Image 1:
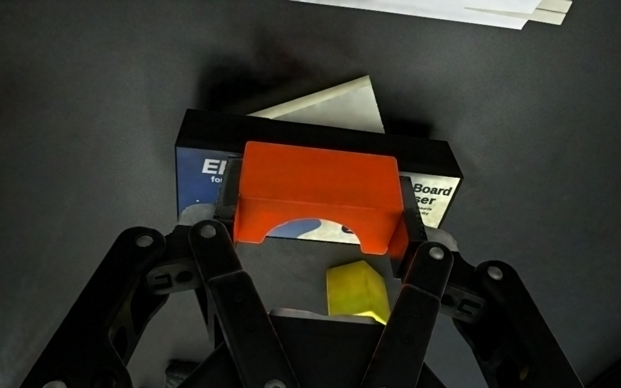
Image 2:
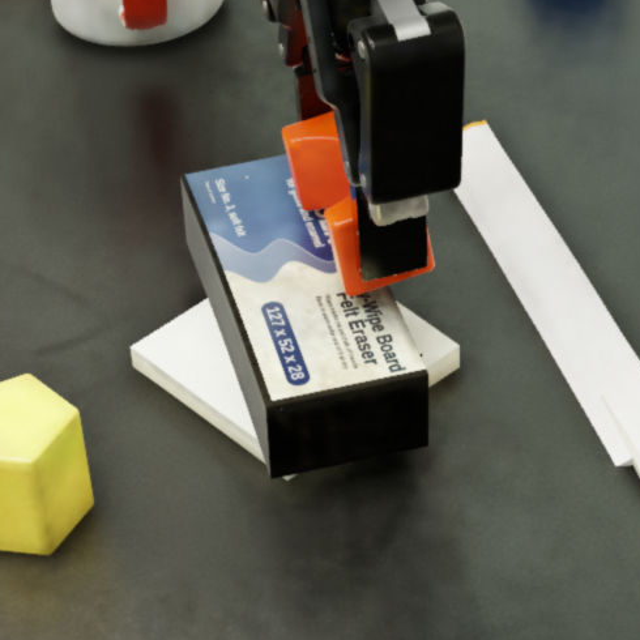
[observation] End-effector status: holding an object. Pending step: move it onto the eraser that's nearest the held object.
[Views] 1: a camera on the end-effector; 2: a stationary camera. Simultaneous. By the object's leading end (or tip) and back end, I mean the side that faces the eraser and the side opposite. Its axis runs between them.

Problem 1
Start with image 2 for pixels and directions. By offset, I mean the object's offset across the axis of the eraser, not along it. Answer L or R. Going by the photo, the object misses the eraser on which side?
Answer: R
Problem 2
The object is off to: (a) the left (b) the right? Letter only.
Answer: b
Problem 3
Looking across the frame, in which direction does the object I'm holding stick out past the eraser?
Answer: To the right.
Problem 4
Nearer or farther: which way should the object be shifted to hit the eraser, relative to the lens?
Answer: Nearer
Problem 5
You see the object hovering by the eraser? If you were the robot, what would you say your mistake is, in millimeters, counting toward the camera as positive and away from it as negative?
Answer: -9.1 mm
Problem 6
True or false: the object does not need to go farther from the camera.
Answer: True
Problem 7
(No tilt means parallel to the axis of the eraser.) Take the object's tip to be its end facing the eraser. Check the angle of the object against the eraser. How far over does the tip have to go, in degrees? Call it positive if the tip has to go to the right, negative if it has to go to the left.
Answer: -7.6°
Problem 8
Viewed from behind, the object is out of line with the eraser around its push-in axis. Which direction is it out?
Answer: Counterclockwise
